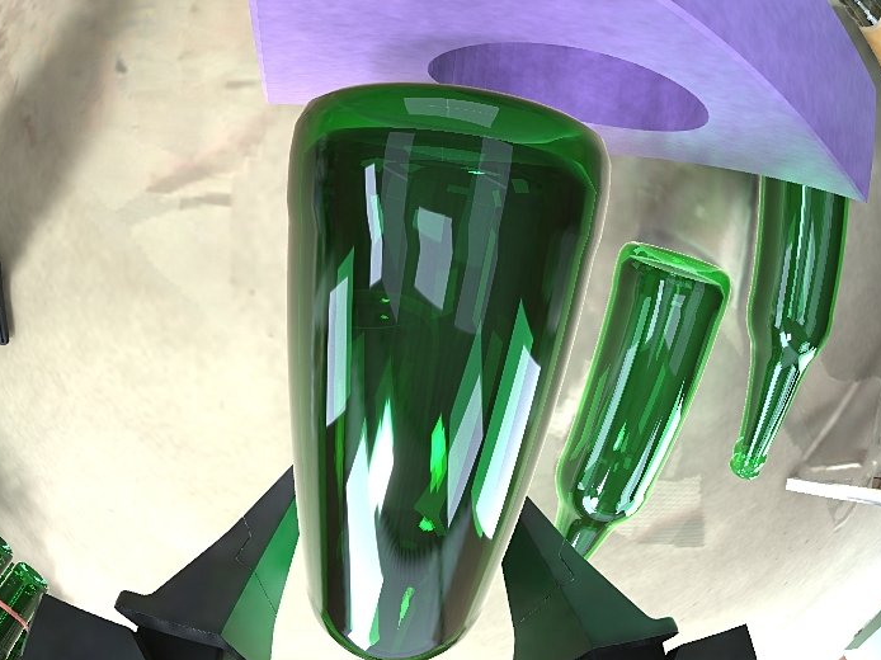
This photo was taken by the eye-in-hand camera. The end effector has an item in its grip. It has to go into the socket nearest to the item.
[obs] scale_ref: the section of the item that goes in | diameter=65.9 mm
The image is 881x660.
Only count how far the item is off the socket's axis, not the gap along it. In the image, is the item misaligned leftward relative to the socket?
Yes
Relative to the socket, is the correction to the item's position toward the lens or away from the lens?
Away from the lens
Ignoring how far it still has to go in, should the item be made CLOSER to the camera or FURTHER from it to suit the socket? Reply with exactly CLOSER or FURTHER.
FURTHER
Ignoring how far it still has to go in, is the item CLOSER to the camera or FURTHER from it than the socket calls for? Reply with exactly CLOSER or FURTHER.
CLOSER
